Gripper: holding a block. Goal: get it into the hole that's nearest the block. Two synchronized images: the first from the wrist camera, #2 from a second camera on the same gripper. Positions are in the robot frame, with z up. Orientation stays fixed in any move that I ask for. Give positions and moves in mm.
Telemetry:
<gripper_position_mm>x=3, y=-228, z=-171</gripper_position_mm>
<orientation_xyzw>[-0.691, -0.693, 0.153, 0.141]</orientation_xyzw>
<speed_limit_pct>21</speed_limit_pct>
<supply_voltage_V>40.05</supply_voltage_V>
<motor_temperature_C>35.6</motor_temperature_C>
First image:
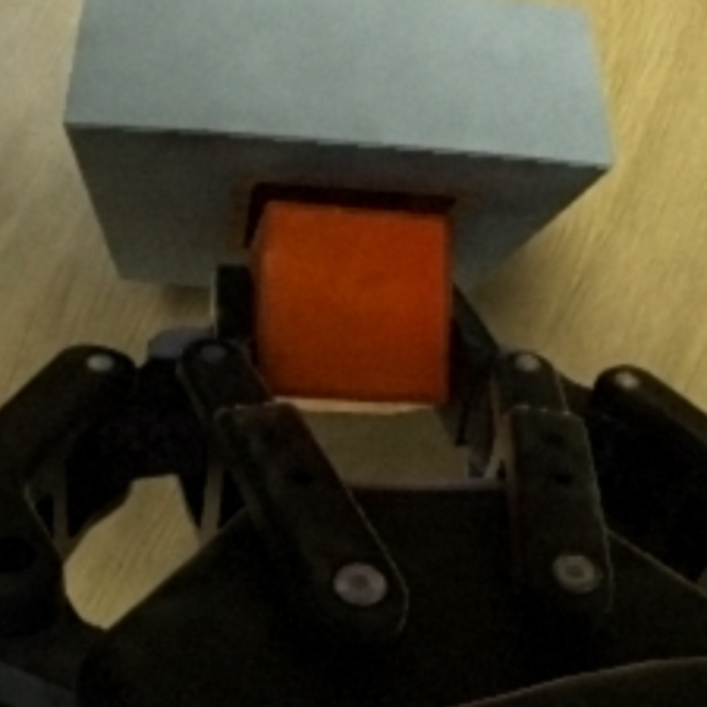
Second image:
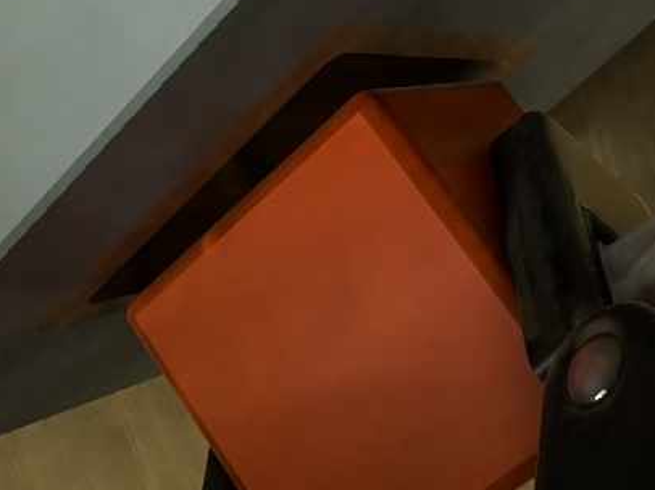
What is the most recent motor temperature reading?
35.6 C
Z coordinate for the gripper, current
-171 mm
